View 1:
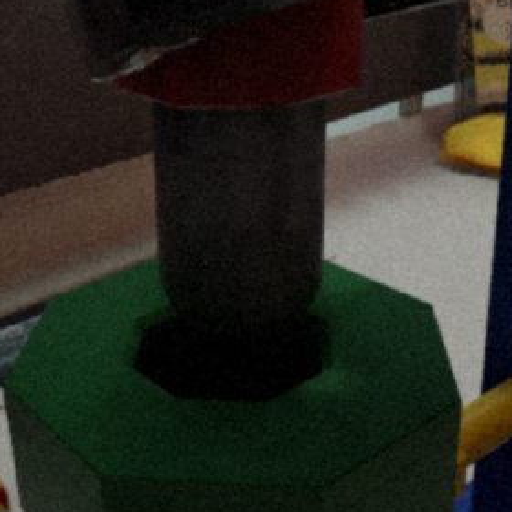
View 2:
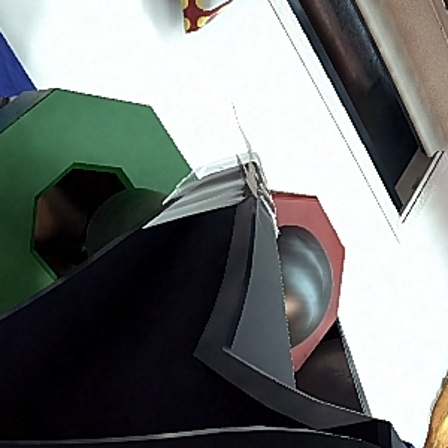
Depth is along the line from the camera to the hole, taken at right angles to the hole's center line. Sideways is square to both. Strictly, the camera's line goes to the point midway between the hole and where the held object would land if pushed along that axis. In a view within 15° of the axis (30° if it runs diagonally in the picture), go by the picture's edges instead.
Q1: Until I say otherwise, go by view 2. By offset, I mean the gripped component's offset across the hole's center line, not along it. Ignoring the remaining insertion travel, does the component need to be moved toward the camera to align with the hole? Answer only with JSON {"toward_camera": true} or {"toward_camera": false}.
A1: {"toward_camera": true}
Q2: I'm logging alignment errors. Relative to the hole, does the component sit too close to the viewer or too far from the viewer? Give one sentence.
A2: It sits too far from the viewer.
